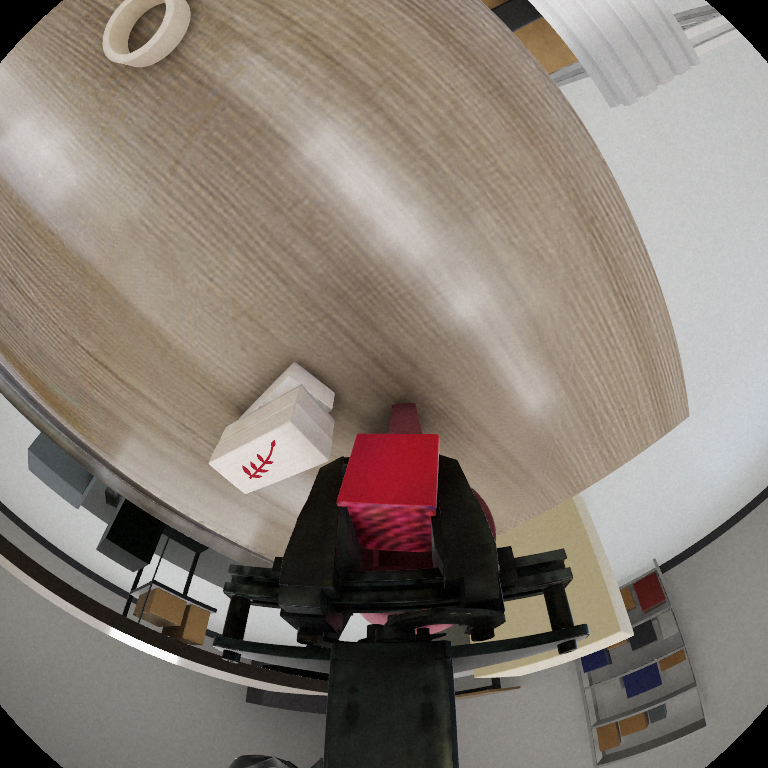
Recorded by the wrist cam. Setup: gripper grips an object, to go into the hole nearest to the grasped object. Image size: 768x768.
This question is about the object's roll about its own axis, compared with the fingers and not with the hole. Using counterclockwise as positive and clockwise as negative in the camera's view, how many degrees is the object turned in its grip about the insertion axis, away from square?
-8°

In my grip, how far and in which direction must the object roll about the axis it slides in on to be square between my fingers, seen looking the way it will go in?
8° counterclockwise

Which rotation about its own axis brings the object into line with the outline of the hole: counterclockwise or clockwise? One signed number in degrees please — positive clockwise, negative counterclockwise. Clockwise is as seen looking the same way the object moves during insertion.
-8

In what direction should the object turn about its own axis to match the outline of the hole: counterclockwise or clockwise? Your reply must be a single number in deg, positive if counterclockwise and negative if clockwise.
+8

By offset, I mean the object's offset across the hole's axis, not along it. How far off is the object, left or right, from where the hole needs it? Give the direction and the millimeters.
3 mm left

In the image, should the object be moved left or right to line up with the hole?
Right

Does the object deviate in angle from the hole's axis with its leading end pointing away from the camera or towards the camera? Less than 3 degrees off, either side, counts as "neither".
neither

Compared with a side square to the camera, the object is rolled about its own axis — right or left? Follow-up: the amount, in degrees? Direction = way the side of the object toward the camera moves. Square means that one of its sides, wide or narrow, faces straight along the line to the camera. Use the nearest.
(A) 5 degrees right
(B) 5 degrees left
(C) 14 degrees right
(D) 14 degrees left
D
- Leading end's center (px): (399, 516)
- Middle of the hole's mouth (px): (410, 531)
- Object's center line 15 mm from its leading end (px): (395, 492)
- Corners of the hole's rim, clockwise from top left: (374, 503), (443, 498), (451, 561), (372, 566)
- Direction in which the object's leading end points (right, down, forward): [0.11, 0.83, 0.55]
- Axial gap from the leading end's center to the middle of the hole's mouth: 13 mm
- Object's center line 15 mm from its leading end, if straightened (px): (395, 492)
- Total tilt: 1 degree
